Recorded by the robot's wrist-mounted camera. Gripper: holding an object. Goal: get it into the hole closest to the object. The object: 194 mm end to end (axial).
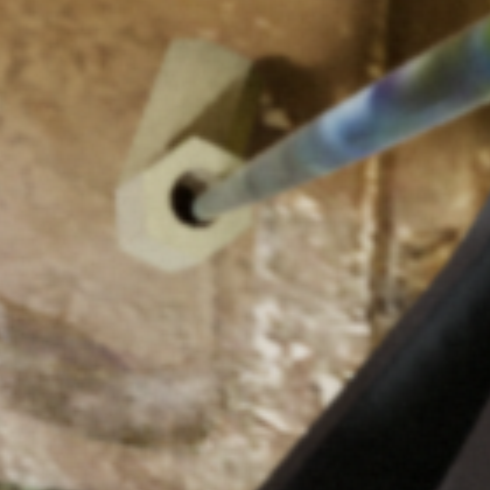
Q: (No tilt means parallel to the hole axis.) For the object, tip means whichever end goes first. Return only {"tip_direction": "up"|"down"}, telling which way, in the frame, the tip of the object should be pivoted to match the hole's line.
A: {"tip_direction": "up"}

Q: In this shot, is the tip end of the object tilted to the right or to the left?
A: It's tilted to the left.

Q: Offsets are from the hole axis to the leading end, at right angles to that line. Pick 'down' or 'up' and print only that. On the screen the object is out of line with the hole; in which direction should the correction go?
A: up

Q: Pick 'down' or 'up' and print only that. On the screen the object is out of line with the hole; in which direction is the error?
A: down

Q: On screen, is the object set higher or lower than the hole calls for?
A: lower
